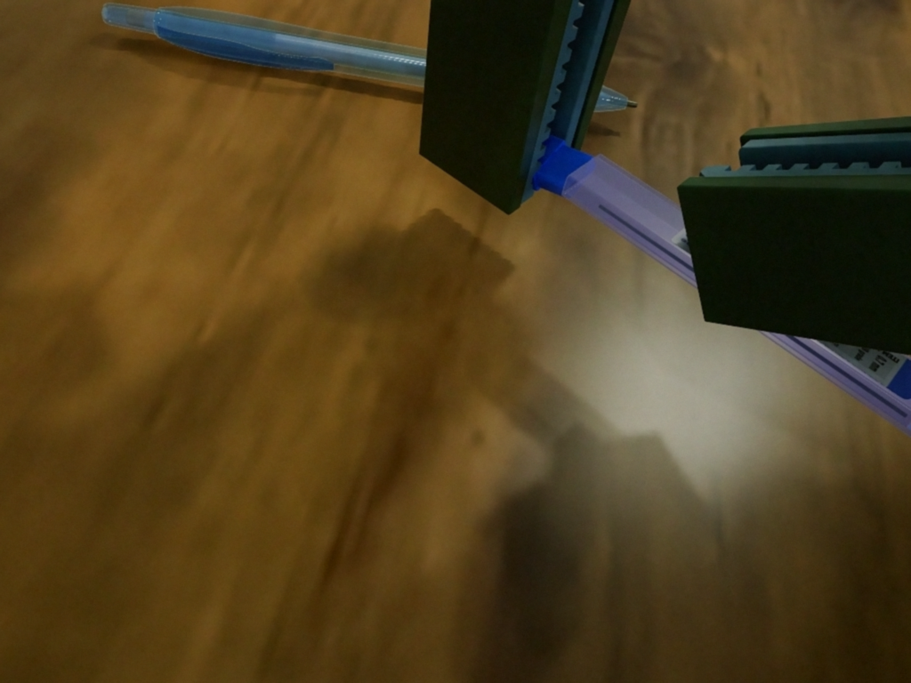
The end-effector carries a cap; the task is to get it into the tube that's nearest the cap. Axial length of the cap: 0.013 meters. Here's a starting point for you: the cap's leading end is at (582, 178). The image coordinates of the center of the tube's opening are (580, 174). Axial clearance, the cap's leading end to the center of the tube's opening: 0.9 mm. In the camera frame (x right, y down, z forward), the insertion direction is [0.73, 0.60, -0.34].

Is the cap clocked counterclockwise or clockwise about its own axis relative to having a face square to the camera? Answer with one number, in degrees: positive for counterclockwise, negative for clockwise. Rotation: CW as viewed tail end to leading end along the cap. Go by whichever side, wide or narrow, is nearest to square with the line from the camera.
36

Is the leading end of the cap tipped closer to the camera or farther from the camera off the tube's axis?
Closer

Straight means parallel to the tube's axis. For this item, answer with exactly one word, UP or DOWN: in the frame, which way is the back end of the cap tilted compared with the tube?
DOWN

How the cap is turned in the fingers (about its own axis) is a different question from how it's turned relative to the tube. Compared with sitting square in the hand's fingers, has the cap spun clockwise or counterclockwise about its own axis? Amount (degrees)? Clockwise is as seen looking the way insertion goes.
18° clockwise

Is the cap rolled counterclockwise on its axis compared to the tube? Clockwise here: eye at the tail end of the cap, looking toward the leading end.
No

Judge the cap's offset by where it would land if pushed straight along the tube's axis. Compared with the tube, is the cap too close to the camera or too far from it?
Too far

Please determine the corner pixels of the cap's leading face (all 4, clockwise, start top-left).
(595, 155), (597, 168), (569, 201), (566, 188)

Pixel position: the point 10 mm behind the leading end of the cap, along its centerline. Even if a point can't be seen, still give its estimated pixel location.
(539, 161)

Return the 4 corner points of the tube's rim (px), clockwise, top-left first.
(567, 177), (598, 155), (593, 171), (562, 192)

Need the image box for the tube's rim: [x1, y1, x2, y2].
[562, 155, 598, 192]

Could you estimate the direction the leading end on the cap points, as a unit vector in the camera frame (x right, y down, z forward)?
[0.75, 0.43, -0.51]

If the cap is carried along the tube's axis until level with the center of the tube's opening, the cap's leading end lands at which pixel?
(585, 180)

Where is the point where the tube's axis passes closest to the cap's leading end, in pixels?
(577, 171)

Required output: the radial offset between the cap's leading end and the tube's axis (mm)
4.3
